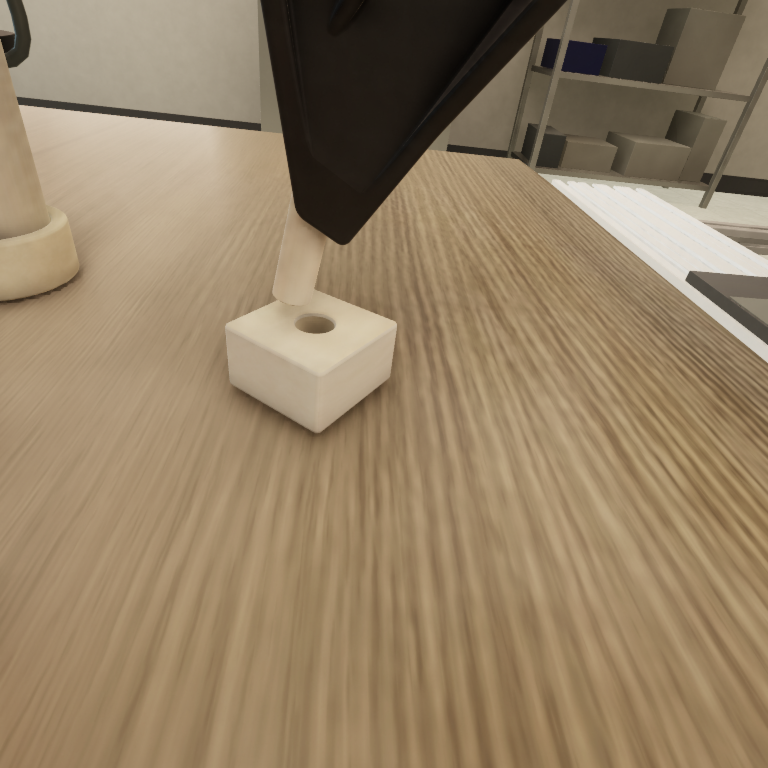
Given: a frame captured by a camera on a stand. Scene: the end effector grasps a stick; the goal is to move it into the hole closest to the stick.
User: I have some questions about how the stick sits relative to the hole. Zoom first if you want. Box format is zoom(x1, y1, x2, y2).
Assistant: zoom(220, 220, 360, 360)
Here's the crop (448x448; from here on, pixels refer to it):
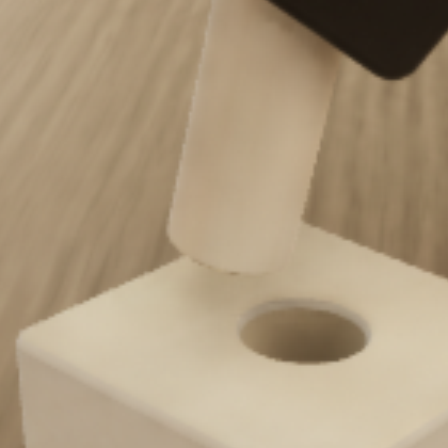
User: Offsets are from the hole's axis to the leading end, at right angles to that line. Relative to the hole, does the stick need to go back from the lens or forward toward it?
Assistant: Forward toward the lens, 2.4 mm.
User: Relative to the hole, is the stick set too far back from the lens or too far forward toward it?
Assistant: Too far back from the lens, 2.4 mm.
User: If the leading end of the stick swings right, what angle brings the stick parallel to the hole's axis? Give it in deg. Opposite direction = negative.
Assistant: +11
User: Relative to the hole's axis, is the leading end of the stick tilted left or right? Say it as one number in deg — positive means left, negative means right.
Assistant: +11
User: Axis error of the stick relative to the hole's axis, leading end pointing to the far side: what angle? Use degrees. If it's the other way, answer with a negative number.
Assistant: -1
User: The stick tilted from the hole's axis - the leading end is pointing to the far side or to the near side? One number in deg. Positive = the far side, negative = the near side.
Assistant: -1
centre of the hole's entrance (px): x=304, y=326
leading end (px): x=229, y=247
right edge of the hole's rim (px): x=369, y=329
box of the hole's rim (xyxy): [238, 295, 368, 359]
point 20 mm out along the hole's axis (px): x=313, y=61
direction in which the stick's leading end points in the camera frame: [-0.29, 0.80, 0.53]
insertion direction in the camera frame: [-0.11, 0.81, 0.58]
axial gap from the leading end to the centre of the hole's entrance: 4.9 mm
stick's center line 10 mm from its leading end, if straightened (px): x=229, y=115
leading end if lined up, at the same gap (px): x=306, y=265
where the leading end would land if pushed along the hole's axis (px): x=228, y=307
